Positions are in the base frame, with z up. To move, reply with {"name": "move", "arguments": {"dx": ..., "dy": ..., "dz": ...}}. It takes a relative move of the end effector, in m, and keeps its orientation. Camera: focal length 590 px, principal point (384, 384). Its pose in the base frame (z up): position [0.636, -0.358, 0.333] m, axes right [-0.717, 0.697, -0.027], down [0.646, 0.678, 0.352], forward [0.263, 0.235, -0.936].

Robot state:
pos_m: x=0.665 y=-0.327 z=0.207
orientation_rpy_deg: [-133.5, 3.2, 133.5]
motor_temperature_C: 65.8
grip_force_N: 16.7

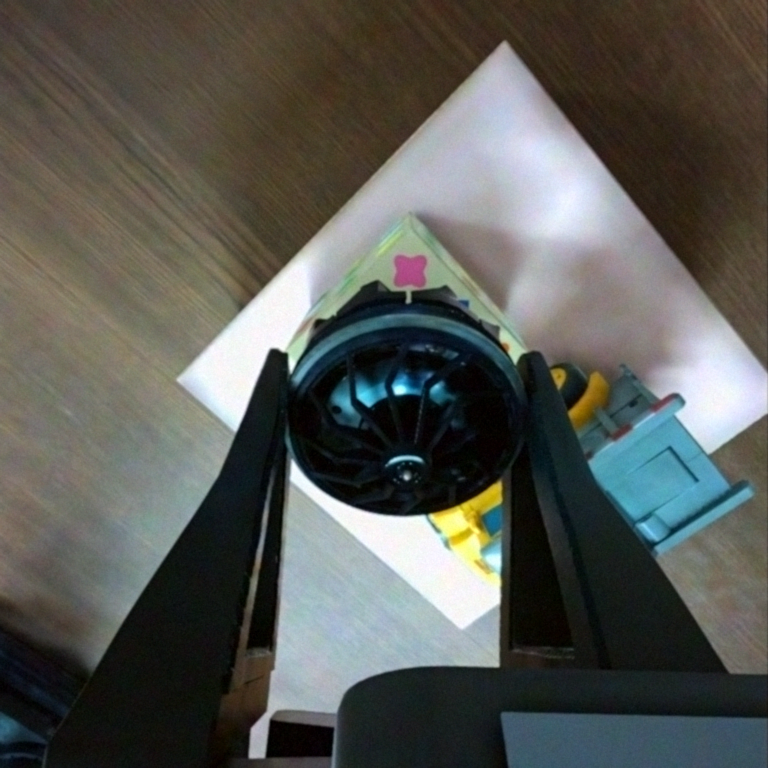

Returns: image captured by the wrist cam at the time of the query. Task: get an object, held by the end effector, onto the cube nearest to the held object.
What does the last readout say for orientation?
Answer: [-133.5, 3.2, 133.5]
